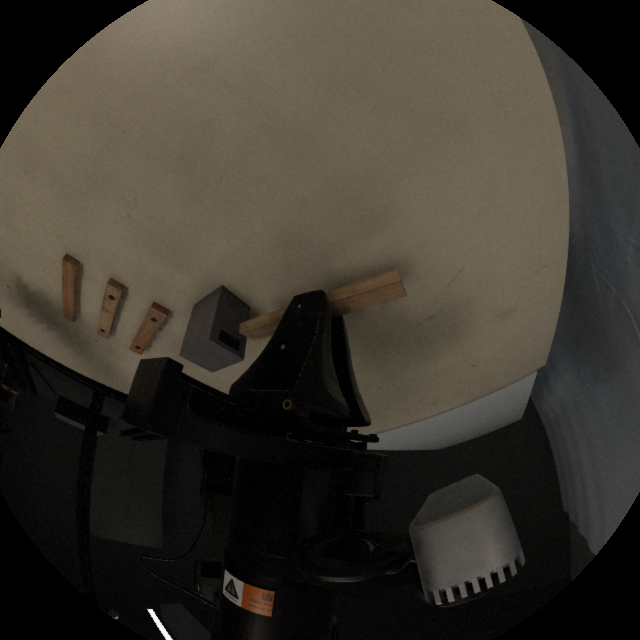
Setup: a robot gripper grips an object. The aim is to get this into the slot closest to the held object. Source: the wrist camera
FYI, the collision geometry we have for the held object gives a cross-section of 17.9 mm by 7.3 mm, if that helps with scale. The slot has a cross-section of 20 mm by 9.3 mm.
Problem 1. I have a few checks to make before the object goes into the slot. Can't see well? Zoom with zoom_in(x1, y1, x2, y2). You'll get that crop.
zoom_in(210, 300, 310, 400)
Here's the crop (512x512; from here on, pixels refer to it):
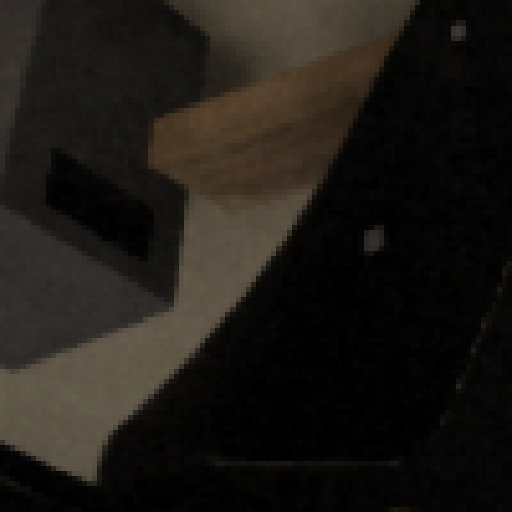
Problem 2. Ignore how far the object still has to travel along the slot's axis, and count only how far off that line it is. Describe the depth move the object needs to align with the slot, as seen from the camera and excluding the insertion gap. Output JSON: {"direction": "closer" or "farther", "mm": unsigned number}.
{"direction": "closer", "mm": 5}
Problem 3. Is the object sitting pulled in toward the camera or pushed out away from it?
Pushed out away from the camera, 5 mm.
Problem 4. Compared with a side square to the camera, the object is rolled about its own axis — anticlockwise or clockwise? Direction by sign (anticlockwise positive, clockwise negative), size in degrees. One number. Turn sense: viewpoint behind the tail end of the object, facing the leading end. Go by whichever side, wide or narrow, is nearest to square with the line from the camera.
-34.2
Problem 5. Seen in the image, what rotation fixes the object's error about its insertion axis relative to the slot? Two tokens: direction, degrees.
clockwise 7.4
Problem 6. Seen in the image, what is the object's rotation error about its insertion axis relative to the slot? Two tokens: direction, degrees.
anticlockwise 7.4
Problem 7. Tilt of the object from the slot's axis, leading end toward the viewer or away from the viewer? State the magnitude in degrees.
0.6 degrees toward
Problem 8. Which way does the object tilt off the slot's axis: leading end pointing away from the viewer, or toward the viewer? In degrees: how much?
0.6 degrees toward
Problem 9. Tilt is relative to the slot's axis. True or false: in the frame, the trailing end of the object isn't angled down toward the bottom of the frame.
False
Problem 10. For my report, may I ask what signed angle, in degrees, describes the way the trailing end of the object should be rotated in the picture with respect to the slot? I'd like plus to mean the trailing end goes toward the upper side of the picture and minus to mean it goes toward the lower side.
+5.6°
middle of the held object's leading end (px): (193, 167)
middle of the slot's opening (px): (101, 206)
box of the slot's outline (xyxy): [43, 146, 154, 264]
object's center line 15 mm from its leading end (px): (277, 140)
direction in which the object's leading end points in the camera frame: [-0.89, 0.27, 0.36]
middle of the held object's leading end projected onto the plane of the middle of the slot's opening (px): (125, 200)
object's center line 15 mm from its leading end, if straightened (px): (272, 130)
